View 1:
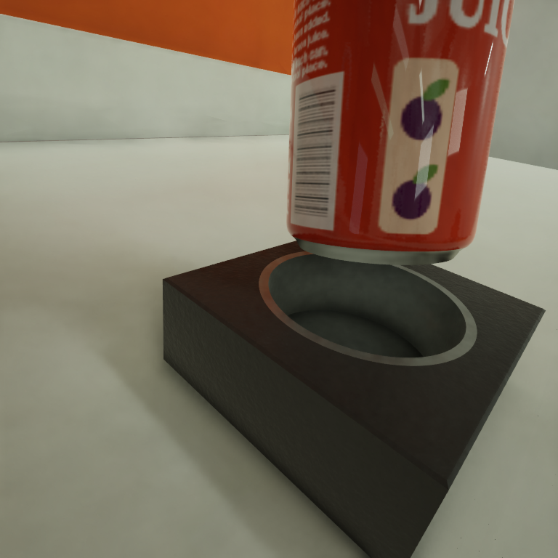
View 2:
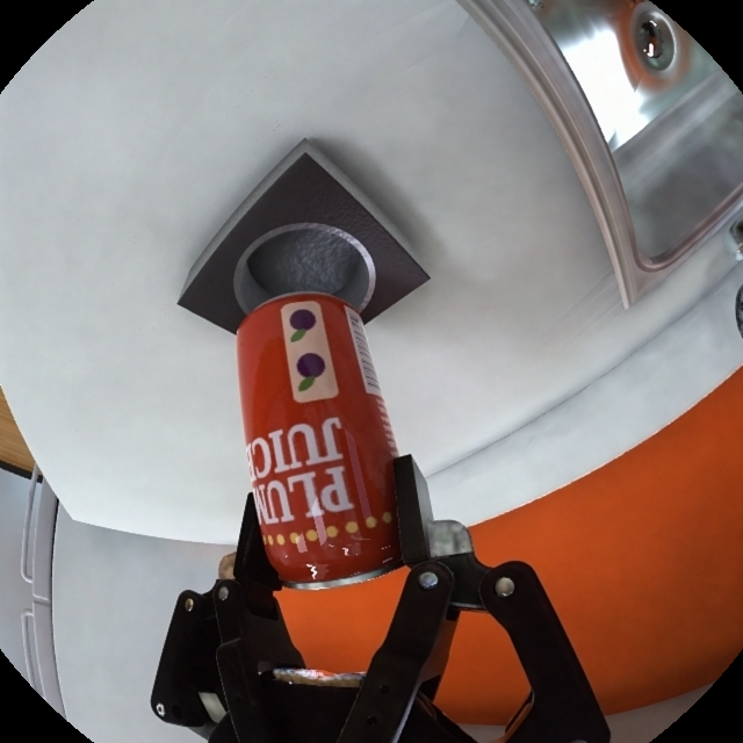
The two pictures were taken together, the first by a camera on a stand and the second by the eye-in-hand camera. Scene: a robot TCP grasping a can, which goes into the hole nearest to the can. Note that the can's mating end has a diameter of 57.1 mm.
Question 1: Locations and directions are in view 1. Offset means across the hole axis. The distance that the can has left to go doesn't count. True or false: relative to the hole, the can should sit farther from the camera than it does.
False
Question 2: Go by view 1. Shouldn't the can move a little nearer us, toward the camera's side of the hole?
Yes
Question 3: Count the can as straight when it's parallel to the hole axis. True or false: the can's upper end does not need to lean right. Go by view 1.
false
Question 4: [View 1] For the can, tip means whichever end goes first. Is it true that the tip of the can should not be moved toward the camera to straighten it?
Yes
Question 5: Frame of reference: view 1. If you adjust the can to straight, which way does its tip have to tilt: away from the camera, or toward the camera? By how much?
Away from the camera, 11 degrees
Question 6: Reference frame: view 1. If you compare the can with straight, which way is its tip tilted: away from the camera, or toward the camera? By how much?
Toward the camera, 11 degrees
